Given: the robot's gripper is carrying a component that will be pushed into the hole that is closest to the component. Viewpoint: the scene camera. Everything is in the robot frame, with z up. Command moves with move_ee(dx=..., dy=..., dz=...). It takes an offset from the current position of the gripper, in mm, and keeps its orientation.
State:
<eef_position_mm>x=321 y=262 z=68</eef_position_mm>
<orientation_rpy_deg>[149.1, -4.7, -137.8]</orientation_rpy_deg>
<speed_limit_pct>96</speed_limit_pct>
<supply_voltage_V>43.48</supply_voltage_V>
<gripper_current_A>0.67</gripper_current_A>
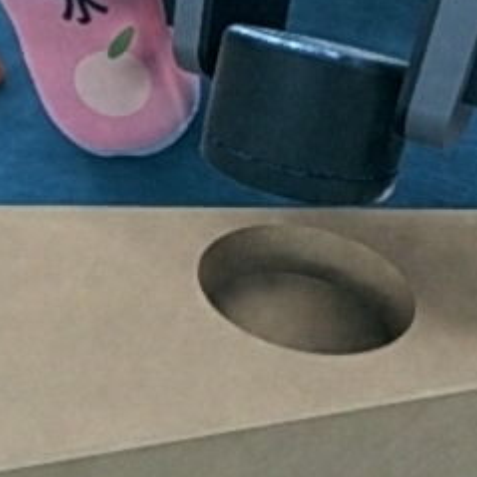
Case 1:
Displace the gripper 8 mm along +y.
move_ee(dx=0, dy=8, dz=0)
